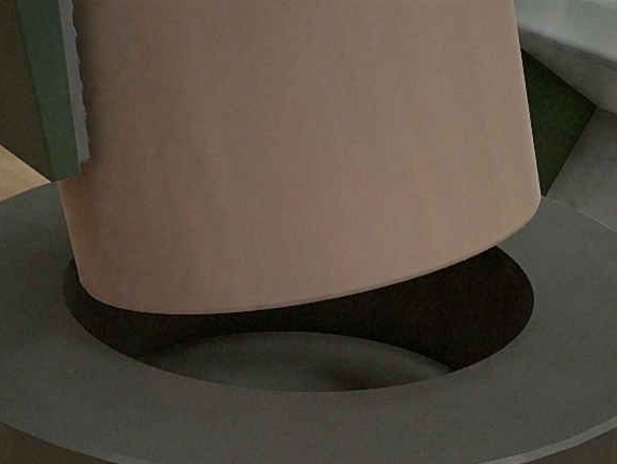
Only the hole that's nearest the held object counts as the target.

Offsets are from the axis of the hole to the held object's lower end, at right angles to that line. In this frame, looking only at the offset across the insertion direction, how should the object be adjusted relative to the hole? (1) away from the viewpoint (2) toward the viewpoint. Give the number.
1

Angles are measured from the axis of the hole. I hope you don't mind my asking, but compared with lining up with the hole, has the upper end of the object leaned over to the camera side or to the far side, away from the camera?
Far side

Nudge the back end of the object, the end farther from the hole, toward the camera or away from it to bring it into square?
Toward the camera

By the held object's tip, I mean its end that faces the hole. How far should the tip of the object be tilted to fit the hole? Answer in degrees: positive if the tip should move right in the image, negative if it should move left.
-12°

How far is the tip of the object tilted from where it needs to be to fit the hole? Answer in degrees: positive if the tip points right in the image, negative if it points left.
+12°

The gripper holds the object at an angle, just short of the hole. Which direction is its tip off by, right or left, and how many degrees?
Right, 12 degrees

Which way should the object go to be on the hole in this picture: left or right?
left
